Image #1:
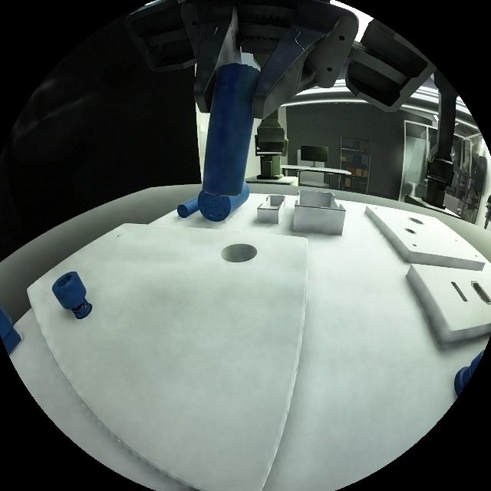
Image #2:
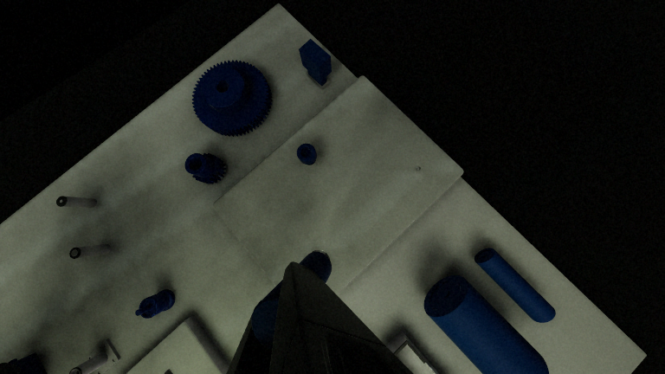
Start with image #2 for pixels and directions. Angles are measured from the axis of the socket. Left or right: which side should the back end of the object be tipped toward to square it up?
Right

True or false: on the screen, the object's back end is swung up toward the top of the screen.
False

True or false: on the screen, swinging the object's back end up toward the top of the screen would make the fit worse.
False

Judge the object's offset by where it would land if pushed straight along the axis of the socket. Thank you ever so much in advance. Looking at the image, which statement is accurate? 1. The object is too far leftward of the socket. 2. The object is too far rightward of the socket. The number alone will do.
2

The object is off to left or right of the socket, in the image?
Right

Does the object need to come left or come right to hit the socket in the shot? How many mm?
Left, 3 mm

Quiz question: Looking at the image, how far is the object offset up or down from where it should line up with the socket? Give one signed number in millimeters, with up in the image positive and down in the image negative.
+4 mm
